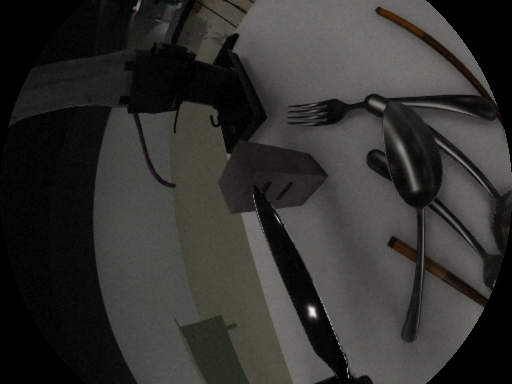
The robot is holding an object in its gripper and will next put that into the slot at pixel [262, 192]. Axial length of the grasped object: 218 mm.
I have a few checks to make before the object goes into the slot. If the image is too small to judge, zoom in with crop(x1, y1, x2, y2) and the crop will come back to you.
crop(170, 110, 350, 290)
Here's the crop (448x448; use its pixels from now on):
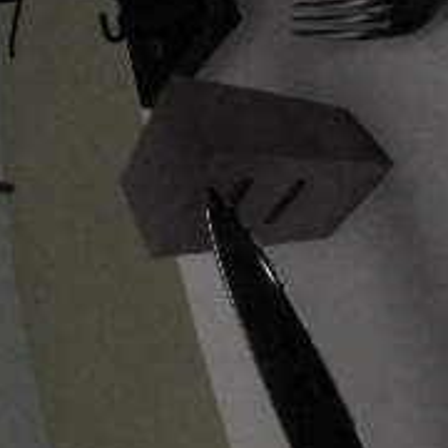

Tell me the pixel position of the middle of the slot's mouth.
[230, 204]

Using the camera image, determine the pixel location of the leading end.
[207, 190]

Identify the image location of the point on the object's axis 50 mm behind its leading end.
[298, 384]

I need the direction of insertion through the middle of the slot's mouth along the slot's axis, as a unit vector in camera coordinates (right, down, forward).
[-0.41, -0.75, 0.52]

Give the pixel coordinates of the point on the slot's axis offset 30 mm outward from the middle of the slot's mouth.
[281, 292]

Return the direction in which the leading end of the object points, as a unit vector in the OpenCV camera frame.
[-0.35, -0.74, 0.57]

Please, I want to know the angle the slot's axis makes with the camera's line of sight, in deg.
60°

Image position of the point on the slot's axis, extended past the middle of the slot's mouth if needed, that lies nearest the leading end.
[238, 218]

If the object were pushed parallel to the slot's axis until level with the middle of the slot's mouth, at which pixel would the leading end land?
[198, 175]

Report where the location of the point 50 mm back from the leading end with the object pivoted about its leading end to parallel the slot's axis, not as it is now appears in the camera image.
[311, 380]

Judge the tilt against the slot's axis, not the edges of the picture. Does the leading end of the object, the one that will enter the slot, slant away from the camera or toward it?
away

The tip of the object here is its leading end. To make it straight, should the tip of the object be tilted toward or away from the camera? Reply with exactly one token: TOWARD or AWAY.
TOWARD

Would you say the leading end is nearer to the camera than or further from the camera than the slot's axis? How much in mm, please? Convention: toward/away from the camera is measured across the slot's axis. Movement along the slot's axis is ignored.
nearer, 20.1 mm

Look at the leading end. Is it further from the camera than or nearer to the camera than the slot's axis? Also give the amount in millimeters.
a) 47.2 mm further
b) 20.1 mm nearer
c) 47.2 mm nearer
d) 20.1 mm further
b

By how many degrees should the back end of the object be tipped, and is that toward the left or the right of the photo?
3°, toward the right.

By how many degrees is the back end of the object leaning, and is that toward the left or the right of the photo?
3°, toward the left.
